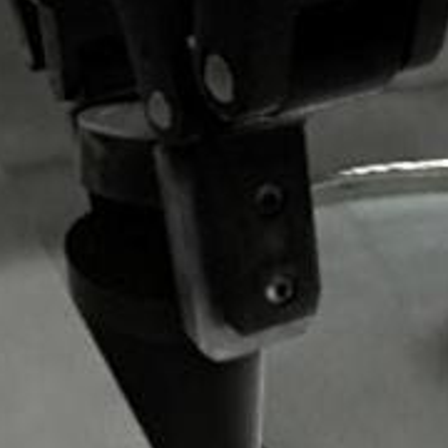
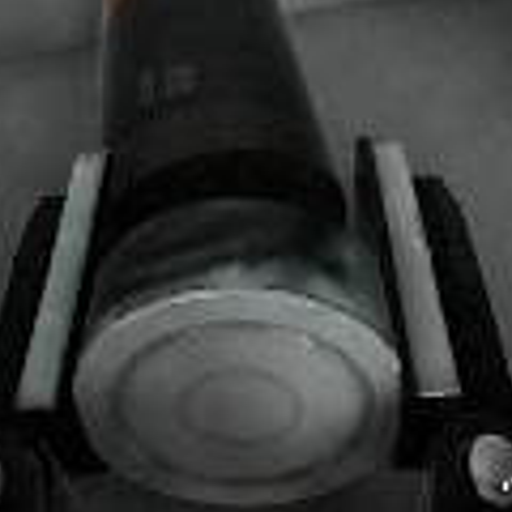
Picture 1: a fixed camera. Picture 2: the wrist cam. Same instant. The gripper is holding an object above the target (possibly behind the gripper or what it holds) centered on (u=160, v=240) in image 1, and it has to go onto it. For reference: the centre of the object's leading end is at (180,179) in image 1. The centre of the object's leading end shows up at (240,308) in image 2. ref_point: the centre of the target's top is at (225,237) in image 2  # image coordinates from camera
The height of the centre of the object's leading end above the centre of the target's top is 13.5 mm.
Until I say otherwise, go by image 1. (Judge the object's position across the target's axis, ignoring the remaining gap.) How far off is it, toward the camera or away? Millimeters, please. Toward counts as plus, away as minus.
-1.2 mm
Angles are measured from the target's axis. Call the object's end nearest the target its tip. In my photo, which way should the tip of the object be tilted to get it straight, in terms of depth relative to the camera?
Away from the camera
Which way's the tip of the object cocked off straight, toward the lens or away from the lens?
Toward
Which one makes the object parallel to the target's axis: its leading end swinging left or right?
Right
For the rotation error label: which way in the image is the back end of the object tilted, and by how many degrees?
Right, 3°
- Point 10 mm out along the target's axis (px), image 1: (159,197)
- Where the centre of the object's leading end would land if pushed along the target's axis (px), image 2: (227,220)
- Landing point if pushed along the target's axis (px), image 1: (181,237)
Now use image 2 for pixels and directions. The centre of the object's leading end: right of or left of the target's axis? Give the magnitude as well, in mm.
0.8 mm right
